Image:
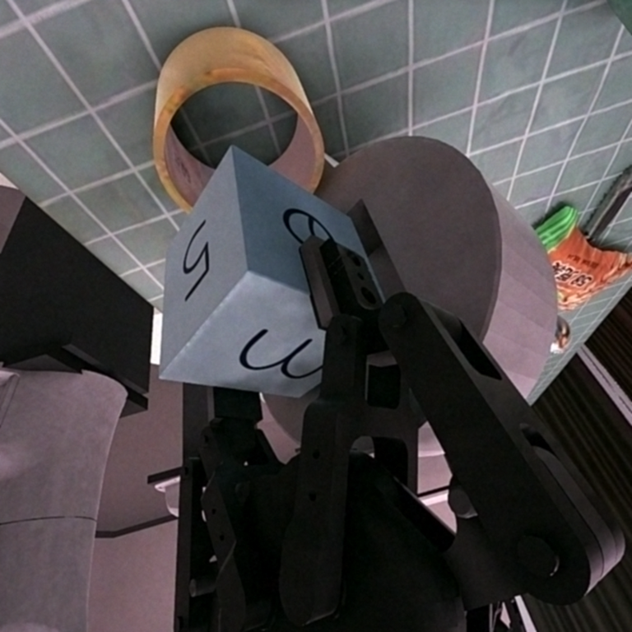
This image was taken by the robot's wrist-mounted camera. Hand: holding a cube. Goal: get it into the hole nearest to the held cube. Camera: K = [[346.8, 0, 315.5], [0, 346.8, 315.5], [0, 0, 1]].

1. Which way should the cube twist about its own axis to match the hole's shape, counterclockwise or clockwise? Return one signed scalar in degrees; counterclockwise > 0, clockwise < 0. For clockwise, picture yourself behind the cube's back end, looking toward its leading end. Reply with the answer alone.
0
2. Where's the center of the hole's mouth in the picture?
[336, 288]
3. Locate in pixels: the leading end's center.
[325, 306]
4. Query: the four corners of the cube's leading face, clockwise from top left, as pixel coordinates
[351, 217], [398, 328], [299, 398], [278, 292]
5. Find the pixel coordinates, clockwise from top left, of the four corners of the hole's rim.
[361, 197], [413, 306], [310, 382], [287, 277]
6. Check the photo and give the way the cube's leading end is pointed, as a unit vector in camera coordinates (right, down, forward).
[0.75, 0.25, 0.62]
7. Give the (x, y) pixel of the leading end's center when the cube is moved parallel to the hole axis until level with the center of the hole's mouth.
[329, 307]
